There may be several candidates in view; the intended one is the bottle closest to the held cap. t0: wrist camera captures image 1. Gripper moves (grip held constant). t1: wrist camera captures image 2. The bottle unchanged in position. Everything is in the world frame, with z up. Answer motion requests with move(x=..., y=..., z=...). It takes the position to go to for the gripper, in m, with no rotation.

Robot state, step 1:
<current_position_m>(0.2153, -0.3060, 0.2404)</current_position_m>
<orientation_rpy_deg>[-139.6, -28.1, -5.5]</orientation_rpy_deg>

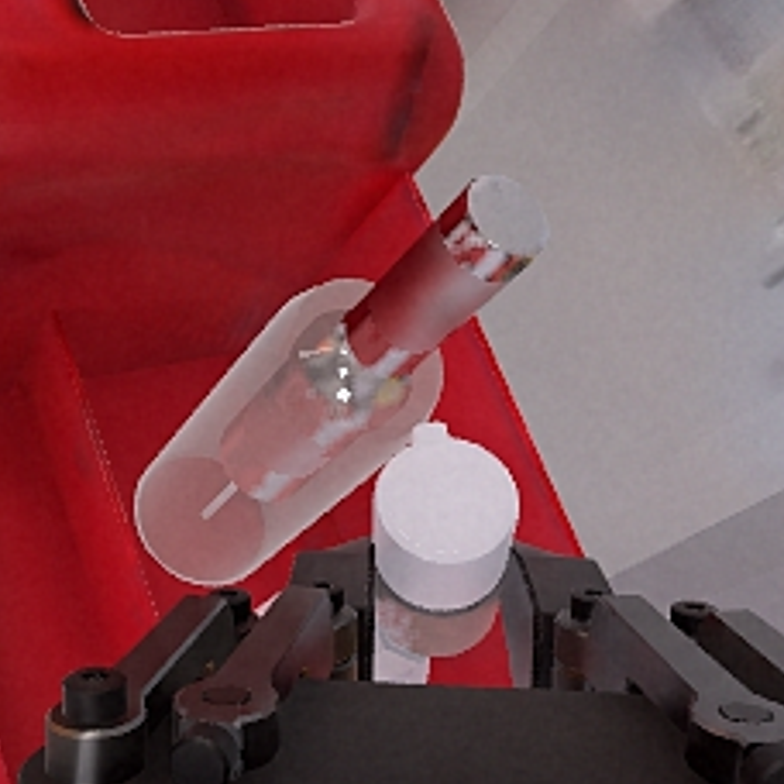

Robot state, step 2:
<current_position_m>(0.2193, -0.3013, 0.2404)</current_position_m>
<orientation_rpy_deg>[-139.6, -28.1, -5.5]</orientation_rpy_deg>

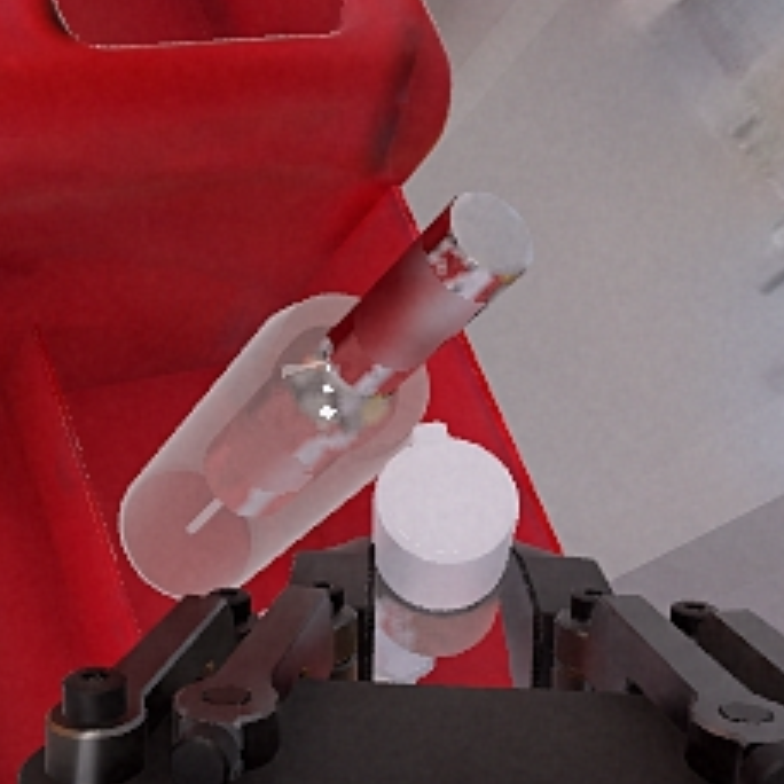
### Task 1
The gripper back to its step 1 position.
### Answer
move(x=0.2153, y=-0.3060, z=0.2404)
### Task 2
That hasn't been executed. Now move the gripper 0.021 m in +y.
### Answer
move(x=0.2193, y=-0.2803, z=0.2404)
